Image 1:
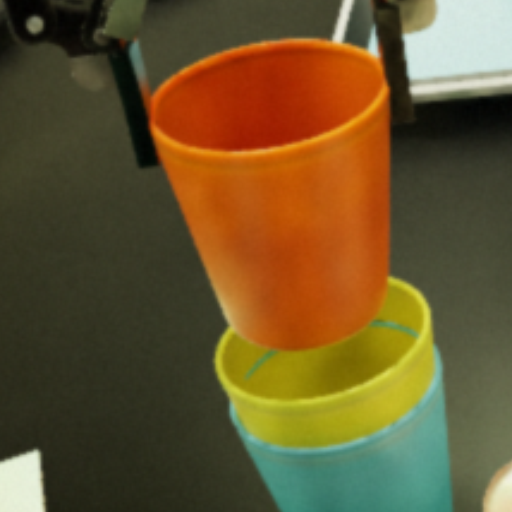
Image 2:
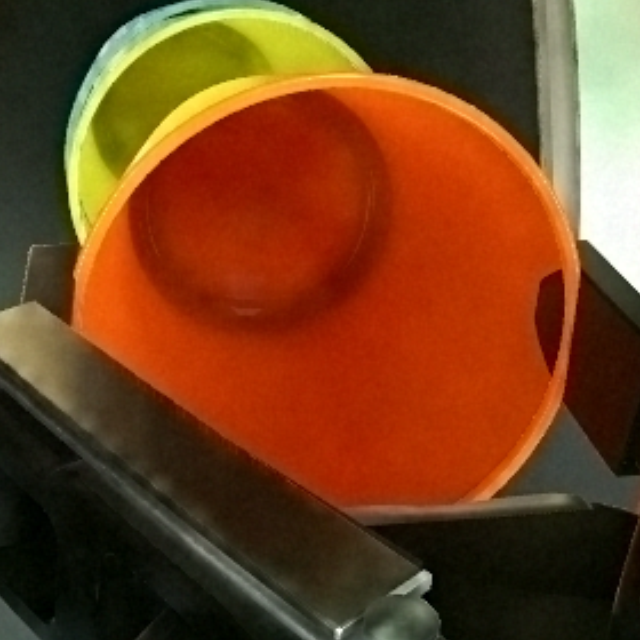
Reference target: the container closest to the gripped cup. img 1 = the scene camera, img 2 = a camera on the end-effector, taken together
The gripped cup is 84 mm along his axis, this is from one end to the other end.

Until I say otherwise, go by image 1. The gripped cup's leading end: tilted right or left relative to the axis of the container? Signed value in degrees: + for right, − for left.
-5
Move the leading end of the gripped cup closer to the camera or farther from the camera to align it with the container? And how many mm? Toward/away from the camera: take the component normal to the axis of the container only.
closer, 3 mm
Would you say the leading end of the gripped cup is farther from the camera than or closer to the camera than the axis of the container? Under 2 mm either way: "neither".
farther
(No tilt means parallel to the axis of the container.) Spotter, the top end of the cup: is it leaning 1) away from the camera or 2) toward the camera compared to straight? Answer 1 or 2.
2
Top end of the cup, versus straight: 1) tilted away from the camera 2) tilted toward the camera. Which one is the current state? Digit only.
2
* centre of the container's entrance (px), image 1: (321, 334)
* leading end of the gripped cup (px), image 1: (308, 309)
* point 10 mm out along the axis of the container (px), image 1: (314, 311)
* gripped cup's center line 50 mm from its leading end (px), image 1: (285, 185)
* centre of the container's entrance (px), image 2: (241, 180)
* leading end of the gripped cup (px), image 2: (258, 204)
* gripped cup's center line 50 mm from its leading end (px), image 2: (296, 272)
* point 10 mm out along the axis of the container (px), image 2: (250, 192)
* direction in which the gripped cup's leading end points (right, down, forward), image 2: [-0.03, -0.20, 0.98]
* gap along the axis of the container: 9 mm
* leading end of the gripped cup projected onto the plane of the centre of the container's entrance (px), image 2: (249, 192)
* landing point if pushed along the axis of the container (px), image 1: (315, 331)
